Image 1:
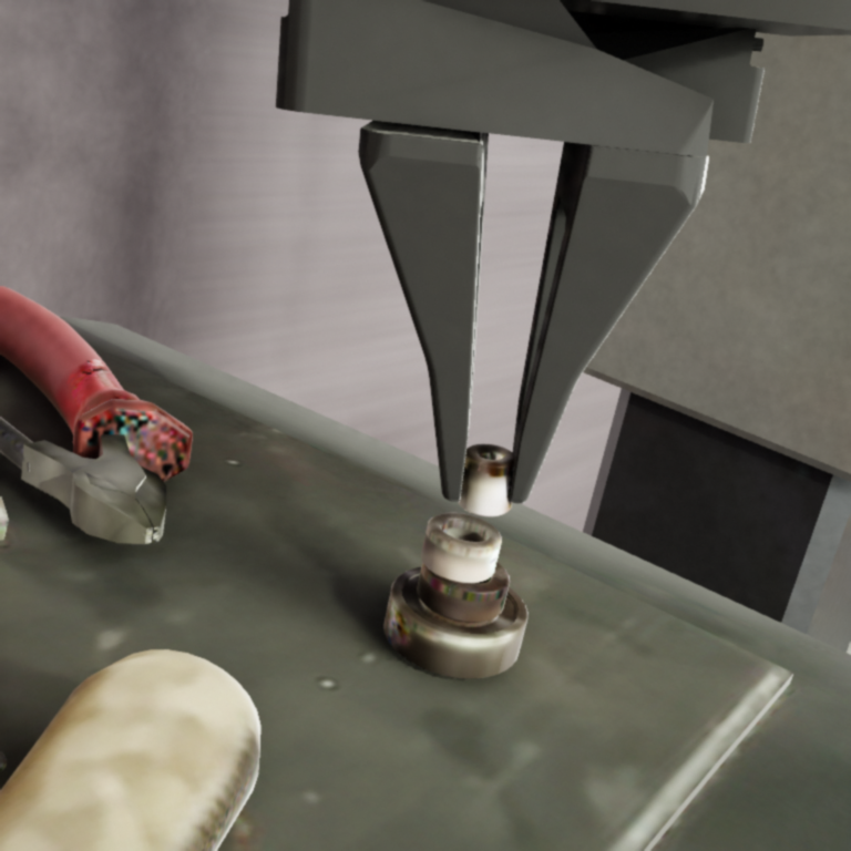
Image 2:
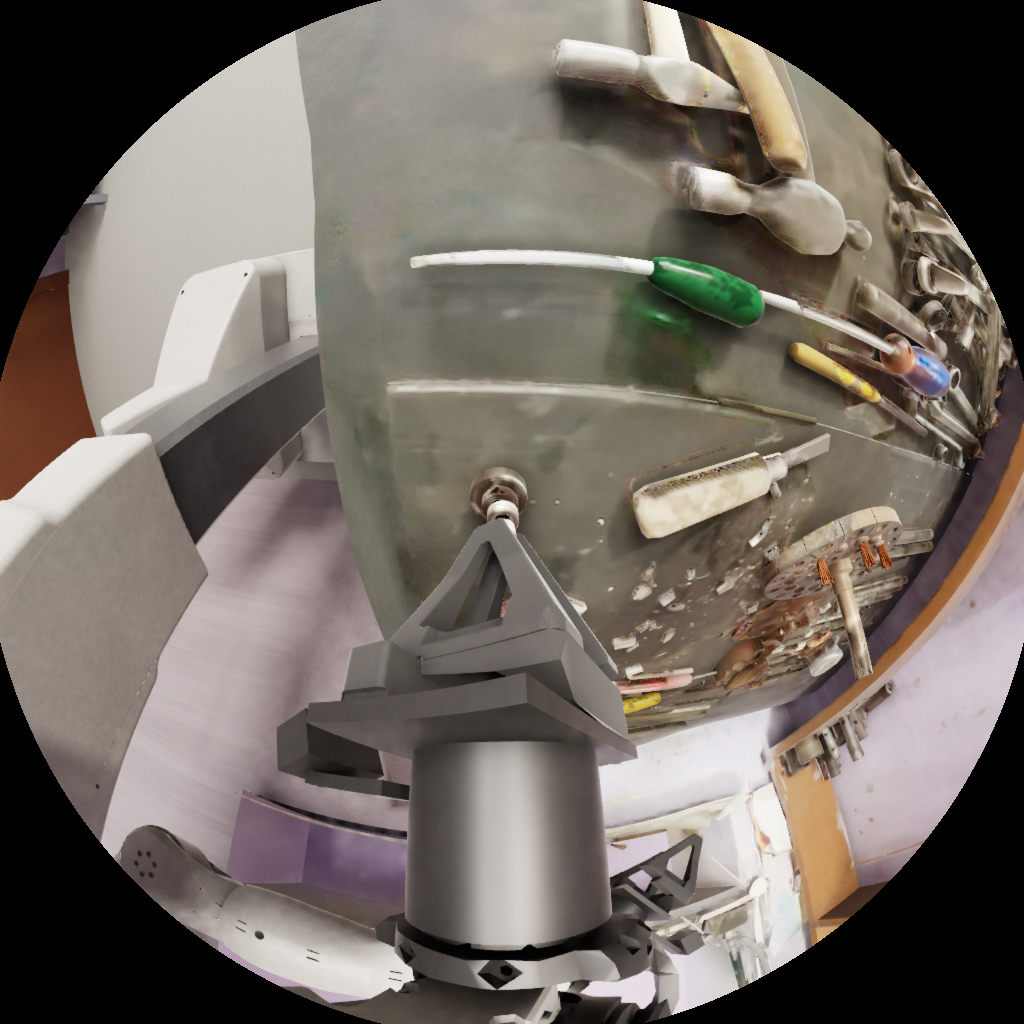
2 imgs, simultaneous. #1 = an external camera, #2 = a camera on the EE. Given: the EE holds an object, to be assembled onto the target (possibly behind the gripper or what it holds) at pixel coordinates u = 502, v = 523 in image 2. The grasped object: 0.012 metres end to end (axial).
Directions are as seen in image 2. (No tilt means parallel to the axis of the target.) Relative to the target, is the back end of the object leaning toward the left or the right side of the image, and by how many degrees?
Toward the right side, 3.2 degrees

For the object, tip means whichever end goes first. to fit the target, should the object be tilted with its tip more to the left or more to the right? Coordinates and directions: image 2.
right

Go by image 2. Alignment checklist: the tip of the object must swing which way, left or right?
right

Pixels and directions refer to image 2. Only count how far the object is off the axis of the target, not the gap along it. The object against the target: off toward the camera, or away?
toward the camera

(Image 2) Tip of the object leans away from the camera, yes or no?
No

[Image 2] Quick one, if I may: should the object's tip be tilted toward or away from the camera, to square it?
Away
